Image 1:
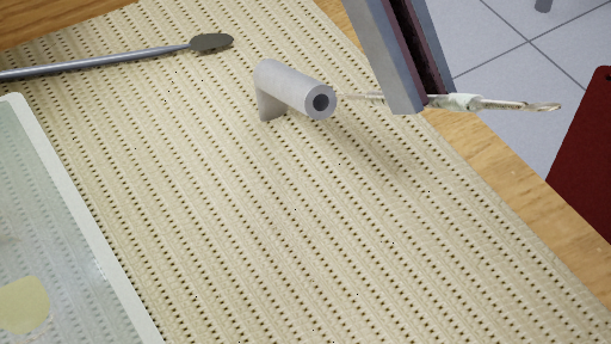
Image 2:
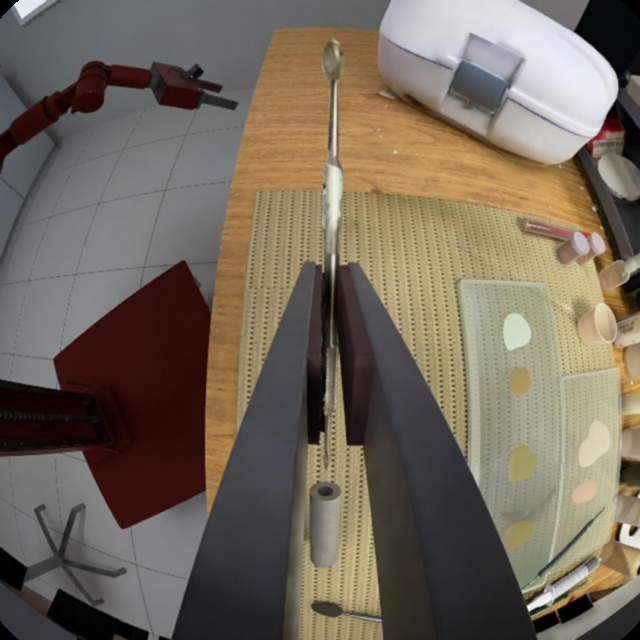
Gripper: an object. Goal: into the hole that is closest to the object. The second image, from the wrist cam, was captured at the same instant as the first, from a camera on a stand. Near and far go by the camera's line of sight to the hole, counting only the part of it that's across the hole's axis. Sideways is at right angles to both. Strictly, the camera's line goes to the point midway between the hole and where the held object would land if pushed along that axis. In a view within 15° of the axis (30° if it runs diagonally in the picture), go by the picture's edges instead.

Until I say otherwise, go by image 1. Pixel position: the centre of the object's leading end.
(336, 95)
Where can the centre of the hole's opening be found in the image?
(320, 102)
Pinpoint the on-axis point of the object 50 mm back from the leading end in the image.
(384, 98)
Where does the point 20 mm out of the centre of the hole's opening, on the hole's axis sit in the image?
(340, 112)
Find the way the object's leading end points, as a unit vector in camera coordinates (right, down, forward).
[-0.34, -0.09, 0.94]
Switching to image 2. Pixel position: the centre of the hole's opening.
(325, 491)
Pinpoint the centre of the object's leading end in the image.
(325, 470)
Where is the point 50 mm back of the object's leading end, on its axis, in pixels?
(328, 382)
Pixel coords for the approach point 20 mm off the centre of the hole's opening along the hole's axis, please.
(326, 461)
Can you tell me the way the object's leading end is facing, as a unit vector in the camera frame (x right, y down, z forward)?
[-0.01, 0.93, 0.37]
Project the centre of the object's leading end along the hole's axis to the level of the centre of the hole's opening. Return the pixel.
(325, 501)
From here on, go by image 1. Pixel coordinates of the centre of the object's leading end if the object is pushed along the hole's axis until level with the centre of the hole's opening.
(316, 85)
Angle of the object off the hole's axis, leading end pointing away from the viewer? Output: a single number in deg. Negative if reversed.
9
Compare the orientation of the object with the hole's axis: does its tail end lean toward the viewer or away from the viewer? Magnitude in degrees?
toward, 9 degrees
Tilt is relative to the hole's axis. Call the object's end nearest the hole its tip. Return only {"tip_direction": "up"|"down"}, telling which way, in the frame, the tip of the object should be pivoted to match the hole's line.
{"tip_direction": "up"}
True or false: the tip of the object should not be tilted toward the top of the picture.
False
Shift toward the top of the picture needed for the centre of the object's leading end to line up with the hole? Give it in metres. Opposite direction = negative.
-0.006
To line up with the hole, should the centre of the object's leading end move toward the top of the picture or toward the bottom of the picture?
down
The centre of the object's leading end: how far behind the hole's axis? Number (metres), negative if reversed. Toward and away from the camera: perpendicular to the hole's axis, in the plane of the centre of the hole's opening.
-0.006
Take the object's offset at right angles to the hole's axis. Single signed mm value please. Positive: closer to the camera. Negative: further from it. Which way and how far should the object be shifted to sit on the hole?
-6
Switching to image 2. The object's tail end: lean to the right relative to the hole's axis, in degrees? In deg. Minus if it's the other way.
0
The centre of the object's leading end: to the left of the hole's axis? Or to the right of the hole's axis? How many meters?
0.000 m
